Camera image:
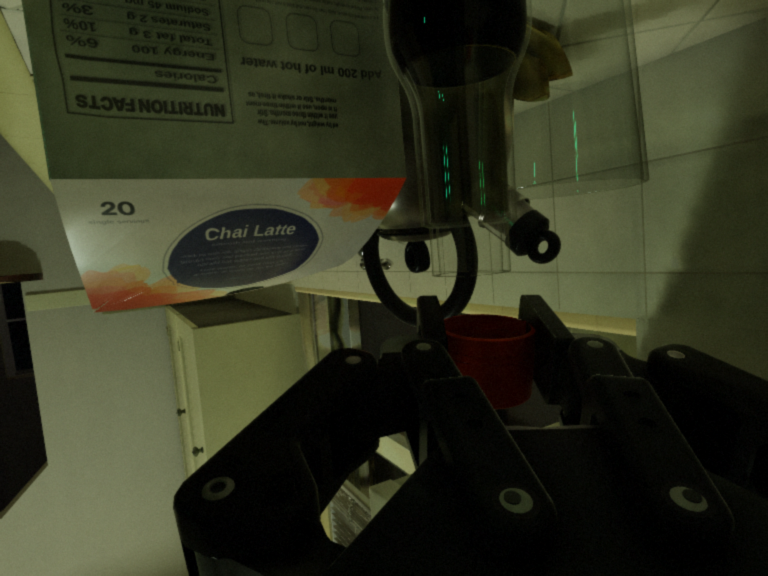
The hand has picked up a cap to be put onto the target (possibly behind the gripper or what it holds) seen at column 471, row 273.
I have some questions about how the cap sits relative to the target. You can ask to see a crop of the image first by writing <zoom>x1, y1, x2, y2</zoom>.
<zoom>370, 240, 590, 460</zoom>
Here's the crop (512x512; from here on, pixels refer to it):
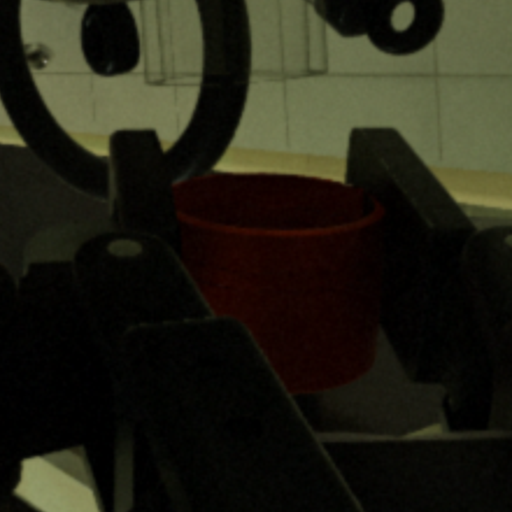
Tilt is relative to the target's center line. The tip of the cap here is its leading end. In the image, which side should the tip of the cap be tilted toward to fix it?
Left
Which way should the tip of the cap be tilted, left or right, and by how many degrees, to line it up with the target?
Left, 4 degrees
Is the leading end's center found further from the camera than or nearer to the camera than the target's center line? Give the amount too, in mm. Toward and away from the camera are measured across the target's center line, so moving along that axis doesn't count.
Can't tell exactly from this view: probably between 9.0 mm nearer and 12.0 mm further. I'd look again from closer, or from another side.
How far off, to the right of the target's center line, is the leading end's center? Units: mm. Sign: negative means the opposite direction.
+3.6
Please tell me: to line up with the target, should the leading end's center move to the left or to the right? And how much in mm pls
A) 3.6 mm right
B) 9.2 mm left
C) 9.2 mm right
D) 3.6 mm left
D
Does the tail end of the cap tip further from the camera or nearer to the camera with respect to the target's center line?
Further
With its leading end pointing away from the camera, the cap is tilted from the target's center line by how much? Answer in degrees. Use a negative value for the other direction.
-5
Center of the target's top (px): (235, 77)
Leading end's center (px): (268, 199)
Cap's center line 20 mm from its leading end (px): (265, 332)
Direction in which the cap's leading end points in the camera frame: [-0.02, -0.98, -0.19]
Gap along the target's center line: 17.3 mm
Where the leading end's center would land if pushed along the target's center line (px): (261, 77)
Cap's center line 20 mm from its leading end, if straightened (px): (276, 337)
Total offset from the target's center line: 5.8 mm
